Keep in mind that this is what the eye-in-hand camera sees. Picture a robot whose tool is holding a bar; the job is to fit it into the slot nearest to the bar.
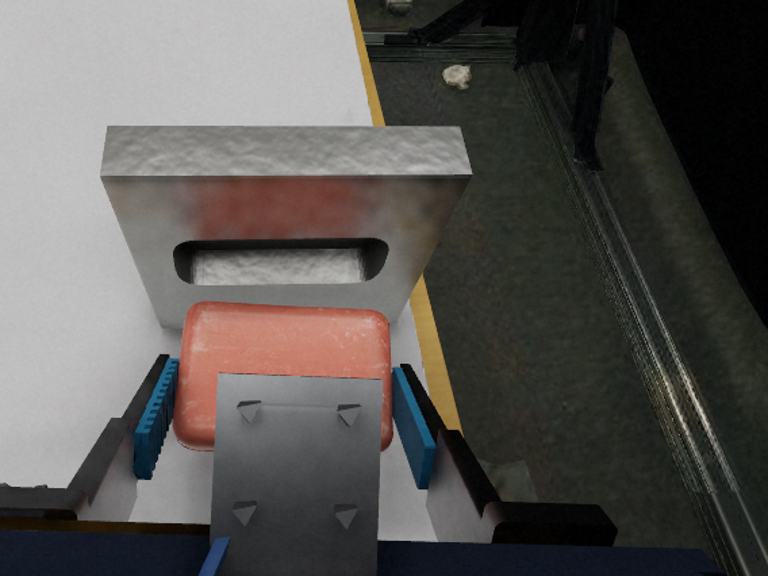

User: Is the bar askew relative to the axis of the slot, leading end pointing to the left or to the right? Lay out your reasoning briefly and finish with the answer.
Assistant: Leading end at (287, 311)
20 mm back along its center line: (285, 360)
If it were straight, that would be at (289, 358)
The difference has a component of 4.5 px to the left
At about 2.63 px/mm, that's 4.5 / 2.63 = 1.7 mm
Its tail end leans asin(1.7 / 20) = 5° that way, so its leading end points to the right
Answer: right
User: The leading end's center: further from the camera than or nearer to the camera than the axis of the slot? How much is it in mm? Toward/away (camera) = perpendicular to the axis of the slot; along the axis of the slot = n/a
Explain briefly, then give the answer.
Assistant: Leading end at (287, 311), slot at (281, 263)
Gap along the axis ≈ 14.9 mm
Pushed straight in, it lands at (285, 278)
Its miss has a component of 16.0 px further from the camera
Scale that way ≈ 1.29 px/mm
Offset = 16.0 / 1.29 = 12.4 mm
Answer: 12.4 mm further
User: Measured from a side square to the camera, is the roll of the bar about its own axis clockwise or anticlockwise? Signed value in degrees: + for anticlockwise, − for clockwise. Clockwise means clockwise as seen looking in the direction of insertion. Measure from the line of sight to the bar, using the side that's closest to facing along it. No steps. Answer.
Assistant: -1
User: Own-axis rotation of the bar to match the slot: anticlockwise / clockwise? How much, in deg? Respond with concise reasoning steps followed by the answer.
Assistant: Across its leading end, its midline runs from (196, 307) to (377, 315)
Matched to the slot, that would run from (196, 306) to (377, 316)
So it's rolled about 0°
Answer: 0 deg
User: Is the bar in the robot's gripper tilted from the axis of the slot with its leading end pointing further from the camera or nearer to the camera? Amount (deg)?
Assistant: 5 deg nearer
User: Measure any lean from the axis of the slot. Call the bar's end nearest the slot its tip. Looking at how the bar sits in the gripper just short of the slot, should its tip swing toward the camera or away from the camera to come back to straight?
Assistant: Its tip should swing 5° away from the camera.
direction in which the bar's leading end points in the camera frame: [0.03, -0.92, 0.38]
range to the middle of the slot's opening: 20.9 cm
